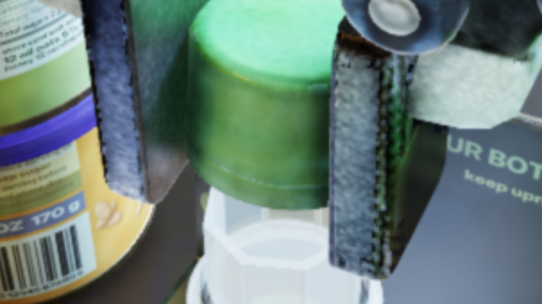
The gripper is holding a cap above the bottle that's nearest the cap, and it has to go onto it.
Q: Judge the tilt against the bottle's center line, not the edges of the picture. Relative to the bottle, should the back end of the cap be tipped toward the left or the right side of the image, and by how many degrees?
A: Toward the left side, 3 degrees

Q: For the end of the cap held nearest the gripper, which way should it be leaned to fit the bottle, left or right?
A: left

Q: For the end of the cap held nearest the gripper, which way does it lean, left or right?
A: right

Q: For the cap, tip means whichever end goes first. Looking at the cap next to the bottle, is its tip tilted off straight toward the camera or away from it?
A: Its tip is tilted off toward the camera.

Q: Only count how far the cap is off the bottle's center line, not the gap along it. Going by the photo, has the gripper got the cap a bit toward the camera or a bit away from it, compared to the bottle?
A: A bit away from the camera, 3 mm.

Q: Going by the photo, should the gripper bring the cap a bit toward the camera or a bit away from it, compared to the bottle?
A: A bit toward the camera, 3 mm.
